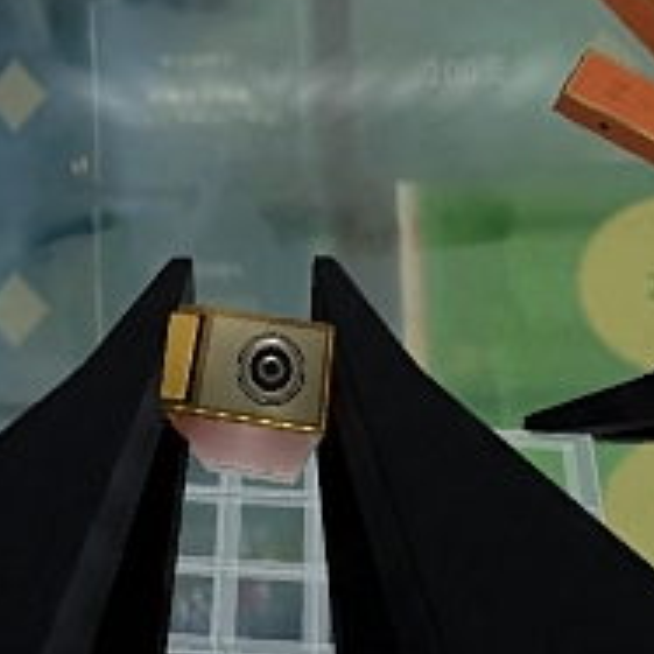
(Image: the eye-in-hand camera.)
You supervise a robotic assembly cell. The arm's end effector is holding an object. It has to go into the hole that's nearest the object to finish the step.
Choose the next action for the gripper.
Tilt the object's tail end 4 degrees to the left, pivoting on its bottom. Turn it 6 degrees anticlockwise, as seen from its tail end. Shift the object 2.1 mm to the right. Then push it straight in.

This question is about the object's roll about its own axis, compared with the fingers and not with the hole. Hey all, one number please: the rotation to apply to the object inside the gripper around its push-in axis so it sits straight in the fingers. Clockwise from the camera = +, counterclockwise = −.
-8°

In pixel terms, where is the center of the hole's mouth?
x=270, y=457

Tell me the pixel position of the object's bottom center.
x=254, y=445

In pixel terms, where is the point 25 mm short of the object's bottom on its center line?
x=253, y=429

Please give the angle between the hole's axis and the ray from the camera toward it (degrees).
6

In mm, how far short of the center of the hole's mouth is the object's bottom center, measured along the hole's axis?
Unclear when looking along the axis: roughly 7 to 26 mm. A side view would help.

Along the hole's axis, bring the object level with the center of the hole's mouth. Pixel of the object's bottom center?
x=260, y=456
